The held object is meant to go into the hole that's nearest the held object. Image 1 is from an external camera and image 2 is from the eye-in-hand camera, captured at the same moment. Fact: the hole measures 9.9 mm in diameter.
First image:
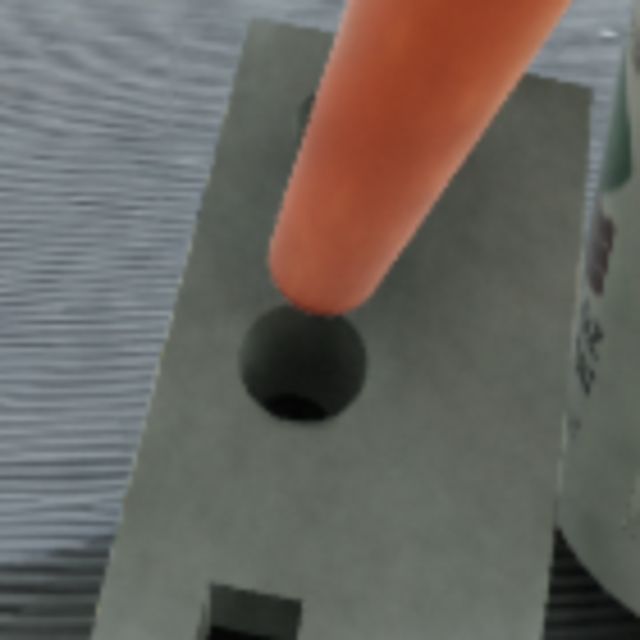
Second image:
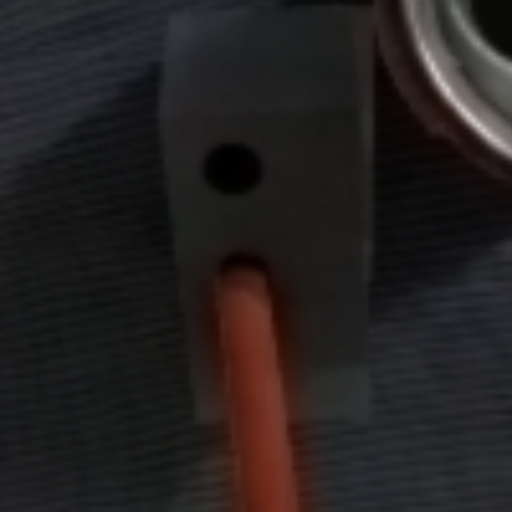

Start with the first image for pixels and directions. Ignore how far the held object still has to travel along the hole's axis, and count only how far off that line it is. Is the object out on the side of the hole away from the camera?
Yes

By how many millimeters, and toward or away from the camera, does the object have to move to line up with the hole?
4.4 mm toward the camera.

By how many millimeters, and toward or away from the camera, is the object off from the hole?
4.4 mm away from the camera.

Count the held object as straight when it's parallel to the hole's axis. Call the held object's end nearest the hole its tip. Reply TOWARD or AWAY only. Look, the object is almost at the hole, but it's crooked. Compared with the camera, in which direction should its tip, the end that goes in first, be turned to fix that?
TOWARD

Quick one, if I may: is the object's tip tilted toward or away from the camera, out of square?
Away

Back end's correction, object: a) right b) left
b
